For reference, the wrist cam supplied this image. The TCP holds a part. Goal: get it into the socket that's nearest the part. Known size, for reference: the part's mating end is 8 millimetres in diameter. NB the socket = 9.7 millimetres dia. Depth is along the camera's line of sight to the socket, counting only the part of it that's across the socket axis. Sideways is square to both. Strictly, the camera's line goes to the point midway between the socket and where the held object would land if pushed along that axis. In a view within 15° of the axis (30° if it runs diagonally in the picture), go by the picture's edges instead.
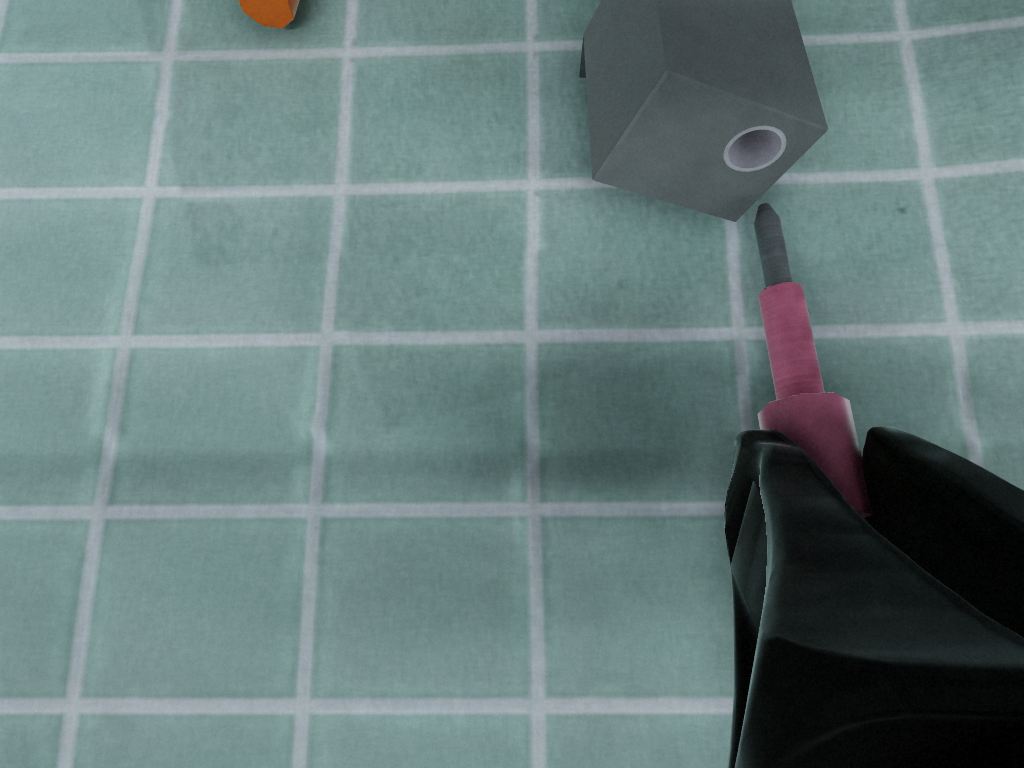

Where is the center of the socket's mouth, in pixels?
(754, 149)
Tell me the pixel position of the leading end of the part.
(763, 205)
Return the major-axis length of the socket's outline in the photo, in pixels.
56 px
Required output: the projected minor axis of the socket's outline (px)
36 px
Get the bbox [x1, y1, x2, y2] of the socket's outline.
[728, 129, 781, 168]
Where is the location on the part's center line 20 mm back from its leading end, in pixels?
(780, 294)
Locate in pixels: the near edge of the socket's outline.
(750, 131)
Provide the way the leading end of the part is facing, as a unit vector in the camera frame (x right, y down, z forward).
[-0.03, -0.94, 0.35]
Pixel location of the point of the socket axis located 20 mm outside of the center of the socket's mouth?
(772, 232)
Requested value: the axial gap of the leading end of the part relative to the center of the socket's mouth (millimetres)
5.4 mm
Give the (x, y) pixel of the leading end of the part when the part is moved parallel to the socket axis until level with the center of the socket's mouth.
(759, 184)
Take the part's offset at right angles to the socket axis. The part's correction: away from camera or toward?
Toward the camera.
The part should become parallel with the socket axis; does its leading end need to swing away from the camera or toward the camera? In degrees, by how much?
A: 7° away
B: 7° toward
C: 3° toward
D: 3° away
A
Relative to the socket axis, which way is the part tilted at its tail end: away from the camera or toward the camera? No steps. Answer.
Away
